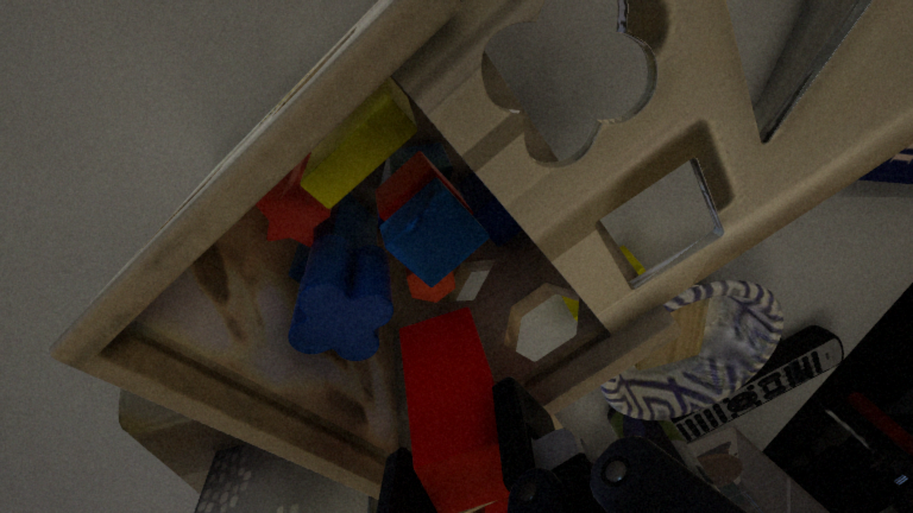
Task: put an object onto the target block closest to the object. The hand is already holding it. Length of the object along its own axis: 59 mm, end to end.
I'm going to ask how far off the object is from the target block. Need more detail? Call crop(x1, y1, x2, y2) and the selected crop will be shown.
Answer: crop(260, 110, 660, 510)
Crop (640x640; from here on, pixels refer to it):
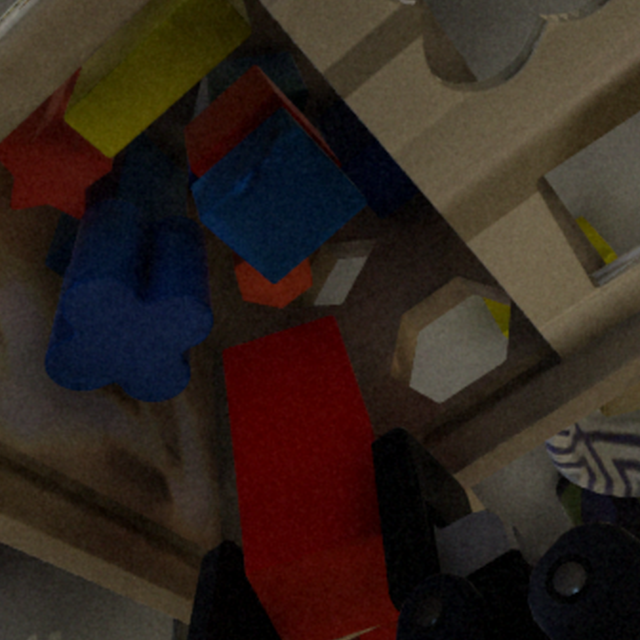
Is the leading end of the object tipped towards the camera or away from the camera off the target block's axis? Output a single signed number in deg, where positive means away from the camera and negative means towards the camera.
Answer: 0.6
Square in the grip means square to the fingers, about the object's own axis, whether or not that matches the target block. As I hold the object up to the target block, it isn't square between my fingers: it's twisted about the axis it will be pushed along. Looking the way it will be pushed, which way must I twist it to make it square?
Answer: Counterclockwise
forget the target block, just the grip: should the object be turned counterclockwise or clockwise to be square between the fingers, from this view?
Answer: counterclockwise
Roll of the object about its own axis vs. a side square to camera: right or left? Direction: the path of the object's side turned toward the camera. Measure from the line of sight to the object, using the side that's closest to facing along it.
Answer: Left
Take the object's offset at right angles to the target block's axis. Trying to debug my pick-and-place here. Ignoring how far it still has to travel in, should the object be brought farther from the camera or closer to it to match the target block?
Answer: Farther
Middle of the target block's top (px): x=274, y=277
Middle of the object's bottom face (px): x=292, y=371
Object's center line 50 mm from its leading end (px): x=330, y=551
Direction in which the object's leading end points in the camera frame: [-0.18, -0.52, 0.84]
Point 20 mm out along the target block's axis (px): x=282, y=315
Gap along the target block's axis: 5.2 cm
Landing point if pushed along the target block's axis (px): x=269, y=258
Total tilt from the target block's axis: 0.9°
